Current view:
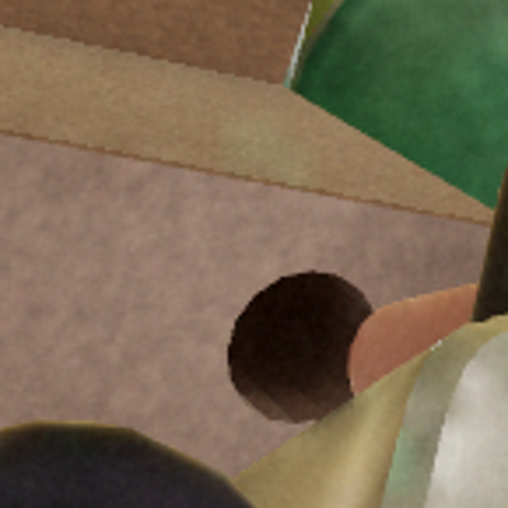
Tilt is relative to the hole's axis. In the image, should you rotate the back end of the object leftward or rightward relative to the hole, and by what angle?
Leftward, 15.2°
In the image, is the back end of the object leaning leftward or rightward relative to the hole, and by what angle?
Rightward, 15.2°
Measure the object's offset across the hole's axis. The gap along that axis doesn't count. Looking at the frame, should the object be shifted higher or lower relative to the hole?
Lower
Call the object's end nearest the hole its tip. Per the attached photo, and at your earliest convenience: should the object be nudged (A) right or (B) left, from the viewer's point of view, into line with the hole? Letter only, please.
B
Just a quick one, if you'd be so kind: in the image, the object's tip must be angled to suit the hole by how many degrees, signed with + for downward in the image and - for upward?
-19.2°
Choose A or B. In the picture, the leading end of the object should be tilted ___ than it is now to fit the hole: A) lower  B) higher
B
